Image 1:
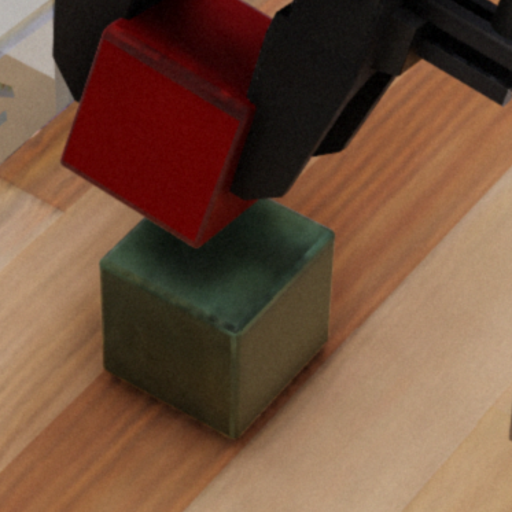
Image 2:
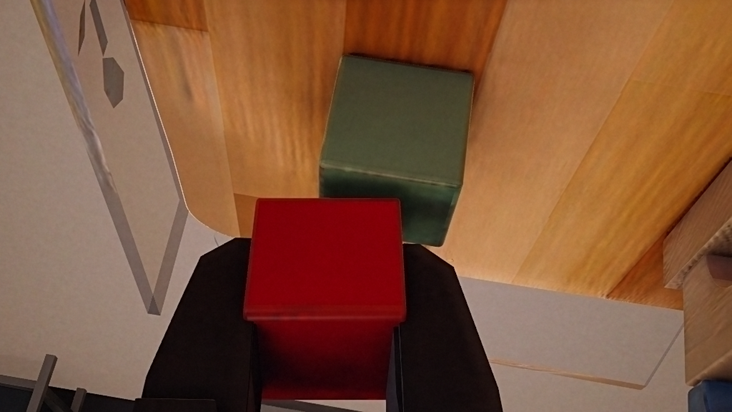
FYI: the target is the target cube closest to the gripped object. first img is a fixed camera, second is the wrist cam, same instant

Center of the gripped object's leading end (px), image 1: (170, 175)
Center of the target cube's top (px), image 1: (218, 244)
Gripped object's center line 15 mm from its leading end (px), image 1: (195, 106)
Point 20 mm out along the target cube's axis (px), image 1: (219, 160)
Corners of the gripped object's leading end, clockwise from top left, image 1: (56, 167), (148, 102), (280, 183), (194, 253)
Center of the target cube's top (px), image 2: (384, 210)
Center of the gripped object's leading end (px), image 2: (329, 244)
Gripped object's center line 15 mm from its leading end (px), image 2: (327, 301)
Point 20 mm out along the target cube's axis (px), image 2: (370, 295)
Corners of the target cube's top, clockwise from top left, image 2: (316, 163), (463, 186), (443, 250), (317, 230)
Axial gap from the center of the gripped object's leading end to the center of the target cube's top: 10.3 mm
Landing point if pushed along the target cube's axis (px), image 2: (337, 201)
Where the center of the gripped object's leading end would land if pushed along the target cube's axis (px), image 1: (170, 217)
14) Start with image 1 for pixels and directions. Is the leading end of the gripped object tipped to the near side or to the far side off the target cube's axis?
Near side
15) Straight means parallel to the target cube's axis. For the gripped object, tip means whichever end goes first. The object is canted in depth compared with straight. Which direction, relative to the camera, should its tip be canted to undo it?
Away from the camera
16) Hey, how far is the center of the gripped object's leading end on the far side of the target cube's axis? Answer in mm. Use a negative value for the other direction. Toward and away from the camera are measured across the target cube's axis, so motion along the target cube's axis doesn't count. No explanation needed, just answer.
6.3
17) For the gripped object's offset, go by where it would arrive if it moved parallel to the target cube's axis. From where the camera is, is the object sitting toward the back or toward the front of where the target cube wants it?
back
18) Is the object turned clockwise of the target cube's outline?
No.
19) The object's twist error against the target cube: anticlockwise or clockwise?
The twist error is anticlockwise.
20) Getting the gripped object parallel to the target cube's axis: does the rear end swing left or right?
Left
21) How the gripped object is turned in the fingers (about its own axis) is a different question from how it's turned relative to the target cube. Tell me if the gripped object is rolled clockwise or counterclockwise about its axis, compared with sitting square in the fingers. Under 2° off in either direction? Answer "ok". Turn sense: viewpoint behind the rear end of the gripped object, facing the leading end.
ok
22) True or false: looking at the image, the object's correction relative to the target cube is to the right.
True
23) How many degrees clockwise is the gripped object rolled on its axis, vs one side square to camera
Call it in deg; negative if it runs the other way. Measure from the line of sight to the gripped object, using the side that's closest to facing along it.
20
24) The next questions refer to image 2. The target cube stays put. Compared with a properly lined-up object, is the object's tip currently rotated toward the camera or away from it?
The tip is rotated 16° away from the camera.
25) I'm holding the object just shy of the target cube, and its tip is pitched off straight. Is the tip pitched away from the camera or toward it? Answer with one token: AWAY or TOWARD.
AWAY
